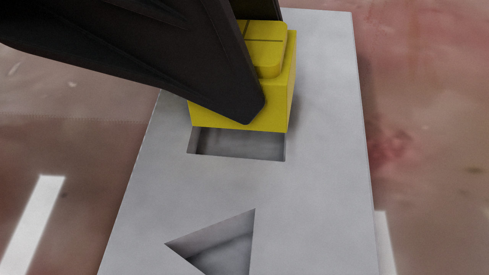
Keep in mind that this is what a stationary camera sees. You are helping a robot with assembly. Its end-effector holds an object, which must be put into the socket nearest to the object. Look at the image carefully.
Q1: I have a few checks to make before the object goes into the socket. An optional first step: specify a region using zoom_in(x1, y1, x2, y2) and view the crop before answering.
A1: zoom_in(140, 40, 370, 270)
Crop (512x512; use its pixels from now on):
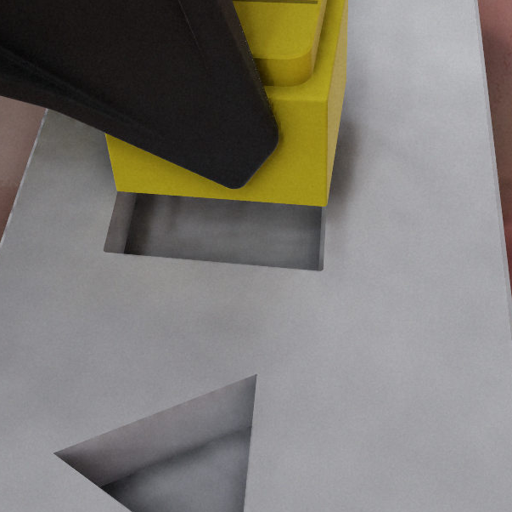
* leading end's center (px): (237, 132)
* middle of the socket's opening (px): (224, 180)
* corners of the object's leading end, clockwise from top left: (164, 69), (346, 78), (326, 207), (116, 192)
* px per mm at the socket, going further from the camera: 4.5
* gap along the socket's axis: 6.5 mm
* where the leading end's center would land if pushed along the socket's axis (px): (237, 160)

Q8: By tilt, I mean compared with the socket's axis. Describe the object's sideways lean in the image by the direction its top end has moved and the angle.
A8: Left, 4°

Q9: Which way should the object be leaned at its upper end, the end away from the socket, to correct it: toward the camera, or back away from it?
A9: Toward the camera

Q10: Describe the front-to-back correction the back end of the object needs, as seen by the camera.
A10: Leaning toward the camera

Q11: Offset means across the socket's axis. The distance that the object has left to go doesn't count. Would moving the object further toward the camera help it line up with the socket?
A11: Yes

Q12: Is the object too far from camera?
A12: Yes

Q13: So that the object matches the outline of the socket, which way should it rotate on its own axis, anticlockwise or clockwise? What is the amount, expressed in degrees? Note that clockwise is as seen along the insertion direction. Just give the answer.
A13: anticlockwise, 4°
